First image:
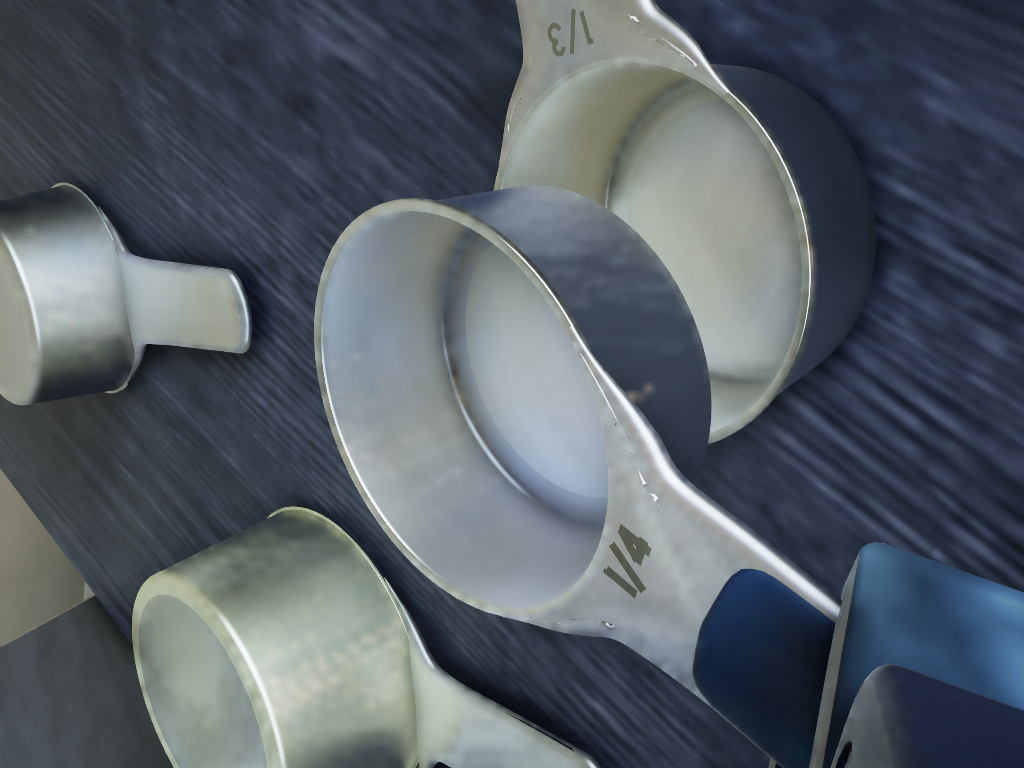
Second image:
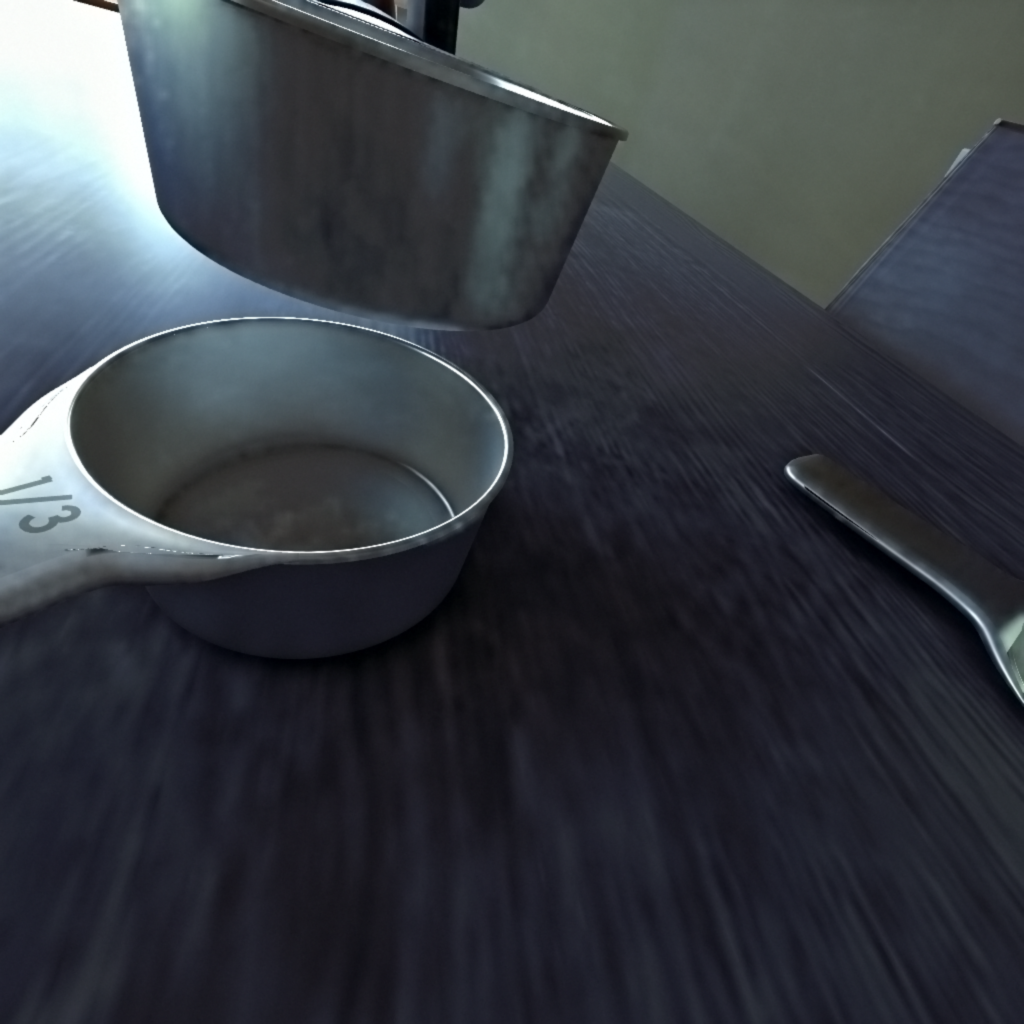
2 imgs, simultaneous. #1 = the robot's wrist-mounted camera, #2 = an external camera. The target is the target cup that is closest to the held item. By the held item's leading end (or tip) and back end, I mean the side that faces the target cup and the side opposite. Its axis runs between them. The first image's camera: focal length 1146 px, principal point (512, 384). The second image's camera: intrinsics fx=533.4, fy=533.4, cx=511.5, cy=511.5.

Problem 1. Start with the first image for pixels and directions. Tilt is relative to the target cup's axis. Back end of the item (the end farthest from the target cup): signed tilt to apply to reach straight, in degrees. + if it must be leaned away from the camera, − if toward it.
-2°
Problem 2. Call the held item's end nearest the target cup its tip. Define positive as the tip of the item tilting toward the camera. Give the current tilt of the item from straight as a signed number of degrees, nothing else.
2
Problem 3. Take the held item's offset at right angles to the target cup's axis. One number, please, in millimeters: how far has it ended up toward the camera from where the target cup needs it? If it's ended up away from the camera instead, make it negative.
+0.9 mm
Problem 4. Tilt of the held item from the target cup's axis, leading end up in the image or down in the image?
Up
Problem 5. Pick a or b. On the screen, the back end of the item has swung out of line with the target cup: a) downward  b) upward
a
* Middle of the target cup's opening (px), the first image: (631, 259)
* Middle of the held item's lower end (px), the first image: (568, 362)
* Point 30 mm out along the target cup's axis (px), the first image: (504, 296)
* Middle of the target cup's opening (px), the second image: (316, 407)
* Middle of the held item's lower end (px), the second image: (374, 250)
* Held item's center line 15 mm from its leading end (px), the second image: (388, 135)
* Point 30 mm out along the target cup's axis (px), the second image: (314, 203)
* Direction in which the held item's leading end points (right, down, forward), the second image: [-0.29, 0.73, 0.61]
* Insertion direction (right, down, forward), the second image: [-0.23, 0.73, 0.64]
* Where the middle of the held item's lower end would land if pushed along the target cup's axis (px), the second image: (366, 382)
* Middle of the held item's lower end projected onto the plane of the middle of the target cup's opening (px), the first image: (658, 329)
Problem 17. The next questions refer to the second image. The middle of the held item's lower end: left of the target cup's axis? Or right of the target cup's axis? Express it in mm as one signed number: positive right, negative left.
+7.9
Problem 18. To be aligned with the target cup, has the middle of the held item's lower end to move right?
No
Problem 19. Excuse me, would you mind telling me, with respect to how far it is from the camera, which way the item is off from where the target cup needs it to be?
Too far from the camera
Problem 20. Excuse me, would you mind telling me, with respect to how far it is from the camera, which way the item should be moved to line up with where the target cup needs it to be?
Nearer the camera
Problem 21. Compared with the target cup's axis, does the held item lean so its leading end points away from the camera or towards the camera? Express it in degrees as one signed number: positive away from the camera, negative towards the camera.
-1
